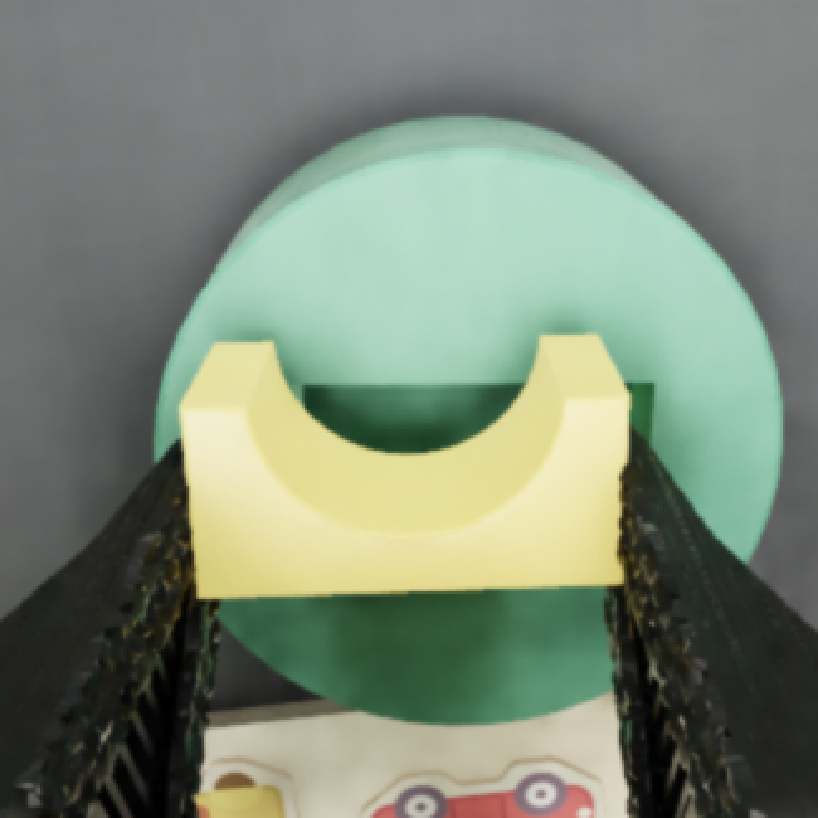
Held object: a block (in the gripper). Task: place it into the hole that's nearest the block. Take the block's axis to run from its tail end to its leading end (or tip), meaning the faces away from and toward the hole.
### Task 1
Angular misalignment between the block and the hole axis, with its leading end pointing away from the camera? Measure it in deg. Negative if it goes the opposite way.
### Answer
1

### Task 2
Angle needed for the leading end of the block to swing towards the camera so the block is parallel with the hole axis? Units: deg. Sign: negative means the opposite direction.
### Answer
1

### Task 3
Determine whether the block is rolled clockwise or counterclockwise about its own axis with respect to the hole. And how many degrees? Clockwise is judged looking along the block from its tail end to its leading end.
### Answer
Counterclockwise, 1°

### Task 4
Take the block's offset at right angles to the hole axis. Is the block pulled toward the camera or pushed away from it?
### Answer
pulled

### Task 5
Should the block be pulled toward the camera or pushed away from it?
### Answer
pushed
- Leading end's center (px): [409, 421]
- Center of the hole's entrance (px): [474, 465]
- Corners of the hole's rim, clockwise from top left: [292, 384], [655, 382], [643, 540], [298, 545]
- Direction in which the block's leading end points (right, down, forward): [-0.05, -0.30, 0.95]
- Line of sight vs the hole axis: 25°
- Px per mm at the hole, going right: 5.9
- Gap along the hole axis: 8.9 mm
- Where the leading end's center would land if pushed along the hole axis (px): [409, 400]
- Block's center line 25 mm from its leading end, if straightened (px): [411, 492]
